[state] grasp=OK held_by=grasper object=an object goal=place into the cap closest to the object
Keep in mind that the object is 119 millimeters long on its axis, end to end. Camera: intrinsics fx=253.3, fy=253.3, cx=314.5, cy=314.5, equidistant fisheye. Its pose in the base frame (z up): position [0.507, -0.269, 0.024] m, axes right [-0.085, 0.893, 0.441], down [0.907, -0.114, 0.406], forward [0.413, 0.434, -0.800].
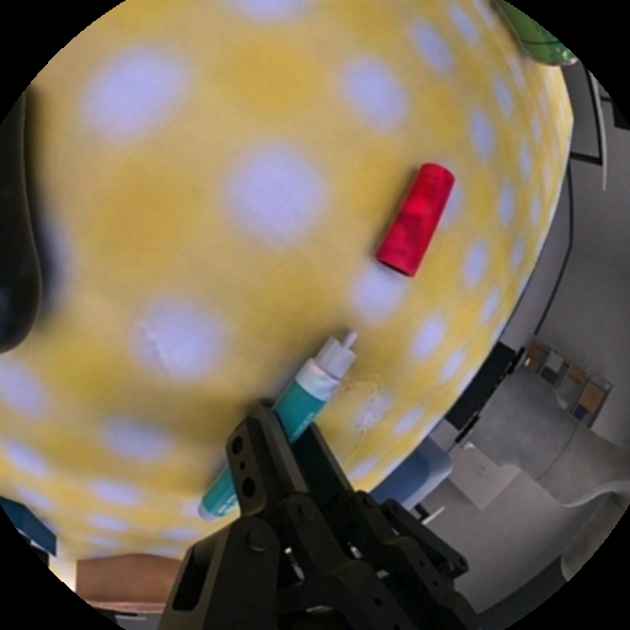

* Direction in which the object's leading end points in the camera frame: [0.59, -0.81, -0.01]
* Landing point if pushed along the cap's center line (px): [389, 265]
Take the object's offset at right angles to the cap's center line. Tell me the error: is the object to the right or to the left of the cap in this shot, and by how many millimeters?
To the left, 1.8 millimeters
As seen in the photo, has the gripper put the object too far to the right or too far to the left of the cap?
It has put it too far to the left.
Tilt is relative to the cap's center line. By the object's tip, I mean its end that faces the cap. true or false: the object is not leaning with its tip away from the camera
false
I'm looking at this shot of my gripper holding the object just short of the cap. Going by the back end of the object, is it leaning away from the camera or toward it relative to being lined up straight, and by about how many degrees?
Toward the camera, 13°
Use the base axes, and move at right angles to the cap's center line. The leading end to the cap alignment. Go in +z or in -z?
+z
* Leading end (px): [355, 330]
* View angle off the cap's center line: 84°
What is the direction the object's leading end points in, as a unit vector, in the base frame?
[-0.79, 0.61, -0.06]
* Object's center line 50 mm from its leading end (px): [279, 430]
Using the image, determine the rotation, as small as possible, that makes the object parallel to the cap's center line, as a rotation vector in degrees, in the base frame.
[1, 3, 14]
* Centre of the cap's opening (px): [393, 267]
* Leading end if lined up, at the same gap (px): [359, 333]
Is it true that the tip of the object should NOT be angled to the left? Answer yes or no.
no
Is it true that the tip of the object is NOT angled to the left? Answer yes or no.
yes
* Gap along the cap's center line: 27.0 mm
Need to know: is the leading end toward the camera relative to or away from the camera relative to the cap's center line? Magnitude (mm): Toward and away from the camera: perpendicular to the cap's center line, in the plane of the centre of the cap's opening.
Unclear from this view: somewhere between 11.0 mm toward and 9.0 mm away. I'd look again from closer, or from another side.
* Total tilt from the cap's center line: 15°
